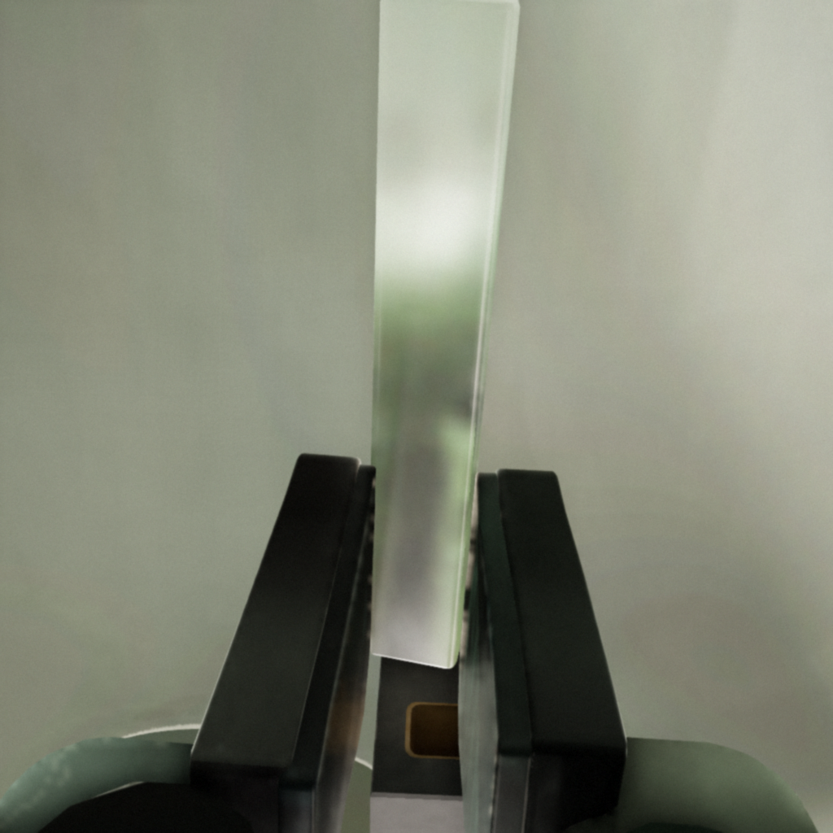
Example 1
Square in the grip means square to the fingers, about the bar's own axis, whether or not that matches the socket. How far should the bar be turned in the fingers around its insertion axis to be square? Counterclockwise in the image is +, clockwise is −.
11.1°
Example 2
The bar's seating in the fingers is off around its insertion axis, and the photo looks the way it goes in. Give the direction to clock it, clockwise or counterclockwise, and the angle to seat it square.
counterclockwise, 11.1°
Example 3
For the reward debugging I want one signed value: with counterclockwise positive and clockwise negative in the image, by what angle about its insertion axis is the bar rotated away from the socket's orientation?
-10.9°
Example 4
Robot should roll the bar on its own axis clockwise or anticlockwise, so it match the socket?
anticlockwise
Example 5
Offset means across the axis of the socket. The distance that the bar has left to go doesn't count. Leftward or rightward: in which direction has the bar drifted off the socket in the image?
Leftward
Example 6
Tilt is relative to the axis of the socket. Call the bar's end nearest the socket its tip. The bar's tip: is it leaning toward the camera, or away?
toward
